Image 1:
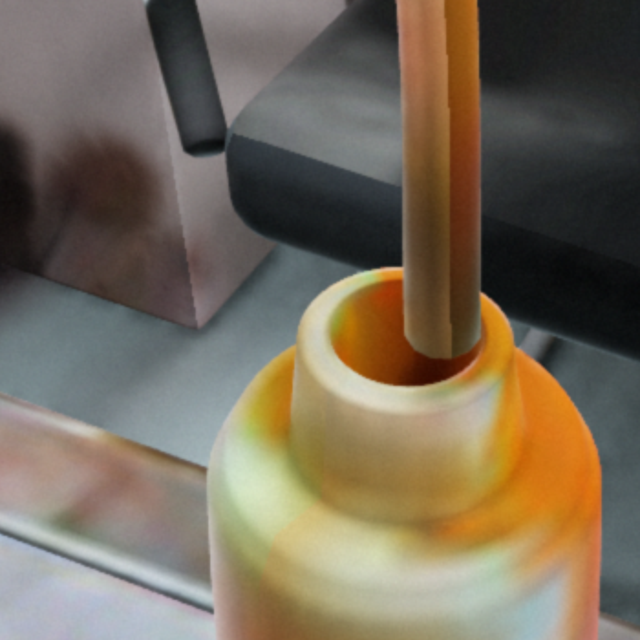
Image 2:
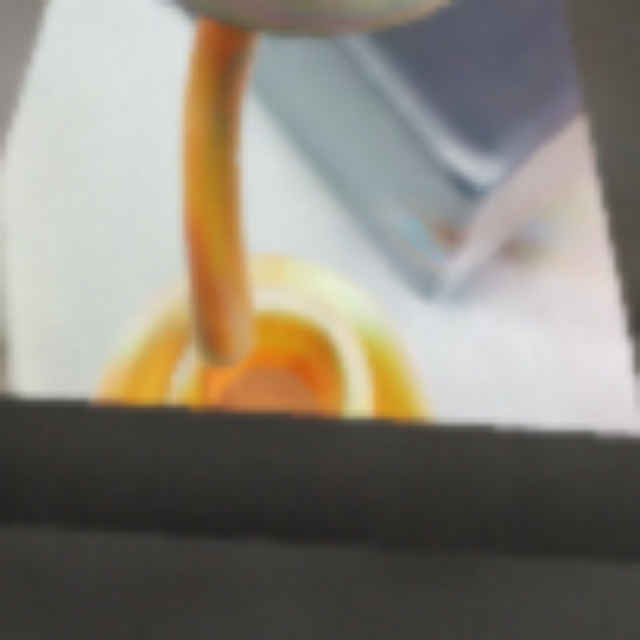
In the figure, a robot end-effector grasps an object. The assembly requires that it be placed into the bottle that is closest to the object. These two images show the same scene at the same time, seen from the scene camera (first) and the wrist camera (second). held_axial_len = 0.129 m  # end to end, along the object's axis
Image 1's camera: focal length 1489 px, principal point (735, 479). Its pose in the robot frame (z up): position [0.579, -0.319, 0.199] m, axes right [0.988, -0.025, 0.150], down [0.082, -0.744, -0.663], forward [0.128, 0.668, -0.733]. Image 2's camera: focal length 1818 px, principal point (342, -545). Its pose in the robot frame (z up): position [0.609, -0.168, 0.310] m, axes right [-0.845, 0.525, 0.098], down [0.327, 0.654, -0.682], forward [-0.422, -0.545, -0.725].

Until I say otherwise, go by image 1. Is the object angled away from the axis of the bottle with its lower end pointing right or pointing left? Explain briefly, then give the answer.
Lower end at (443, 335)
30 mm back along its center line: (417, 70)
If it were straight, that would be at (446, 47)
The difference has a component of 28.9 px left
At about 13.51 px/mm, that's 28.9 / 13.51 = 2.1 mm
Its tail end leans asin(2.1 / 30) = 4° that way, so its lower end points right
Answer: Right

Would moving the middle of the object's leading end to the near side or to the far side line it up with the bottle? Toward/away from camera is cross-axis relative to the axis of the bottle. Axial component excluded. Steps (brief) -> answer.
Image 1: lower end at (443, 335), bottle at (407, 332)
Image 2: lower end at (223, 341), bottle at (277, 381)
Let g be the gap along the axis, d the offset away from image 1's camera, and s the offset to the right in image 1
s ≈ 3.4 mm
In image 1 it looks -0.3 mm out along the axis: 0.73 g + 0.68 d - 0.01 s = -0.3
In image 2 it looks 2.4 mm out along the axis: 0.29 g - 0.6 d - 0.74 s = 2.4
Solving: g = 5.0 mm, d = -5.8 mm
Answer: Far side

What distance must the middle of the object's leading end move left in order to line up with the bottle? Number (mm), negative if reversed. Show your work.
Lower end at (443, 335), bottle at (407, 332)
Gap along the axis ≈ 5.0 mm
Pushed straight in, it lands at (443, 374)
Its miss has a component of 36.2 px right
Scale that way ≈ 10.8 px/mm
Offset = 36.2 / 10.8 = 3.4 mm
Answer: 3.4
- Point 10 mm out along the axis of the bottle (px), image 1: (405, 251)
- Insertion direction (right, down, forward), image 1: [-0.15, 0.66, 0.73]
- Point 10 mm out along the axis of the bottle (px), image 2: (284, 351)
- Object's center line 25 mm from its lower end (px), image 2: (236, 225)
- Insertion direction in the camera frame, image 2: [-0.10, 0.68, 0.72]
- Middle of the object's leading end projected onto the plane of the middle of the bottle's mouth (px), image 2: (221, 356)
